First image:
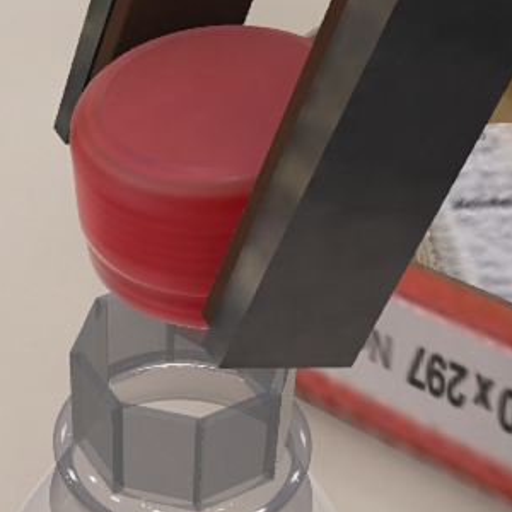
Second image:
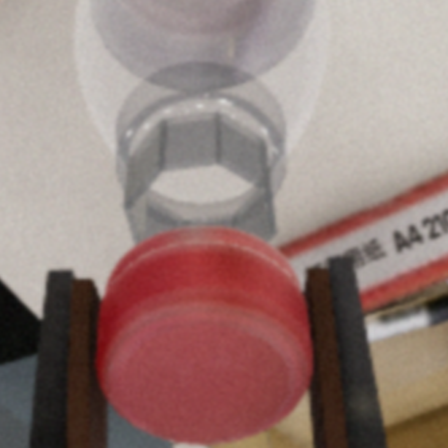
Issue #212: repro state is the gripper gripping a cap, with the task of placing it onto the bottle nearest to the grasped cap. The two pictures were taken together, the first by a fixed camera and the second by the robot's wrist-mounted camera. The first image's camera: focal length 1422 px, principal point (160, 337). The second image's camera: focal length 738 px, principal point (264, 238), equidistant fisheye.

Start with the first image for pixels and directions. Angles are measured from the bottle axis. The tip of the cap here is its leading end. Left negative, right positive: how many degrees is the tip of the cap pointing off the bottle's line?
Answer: 6°

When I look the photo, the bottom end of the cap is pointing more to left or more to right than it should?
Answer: right

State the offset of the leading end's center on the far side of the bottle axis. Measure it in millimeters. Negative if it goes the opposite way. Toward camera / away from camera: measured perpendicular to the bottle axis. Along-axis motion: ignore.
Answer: 2

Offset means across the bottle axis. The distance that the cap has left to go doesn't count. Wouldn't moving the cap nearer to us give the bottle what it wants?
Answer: Yes

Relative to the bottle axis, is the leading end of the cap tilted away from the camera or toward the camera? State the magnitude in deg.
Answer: away, 2 degrees

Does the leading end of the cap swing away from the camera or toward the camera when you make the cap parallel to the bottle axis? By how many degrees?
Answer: toward, 2 degrees
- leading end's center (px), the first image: (230, 232)
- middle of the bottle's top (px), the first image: (186, 344)
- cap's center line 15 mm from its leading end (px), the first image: (221, 121)
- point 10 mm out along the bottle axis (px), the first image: (188, 278)
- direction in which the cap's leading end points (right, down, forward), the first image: [0.09, 0.72, 0.69]
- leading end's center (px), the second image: (203, 304)
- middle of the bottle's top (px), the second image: (201, 220)
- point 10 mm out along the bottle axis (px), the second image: (201, 260)
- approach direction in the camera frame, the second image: [-0.07, -0.67, 0.74]
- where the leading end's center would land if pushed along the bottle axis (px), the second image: (202, 242)
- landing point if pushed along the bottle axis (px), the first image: (224, 333)
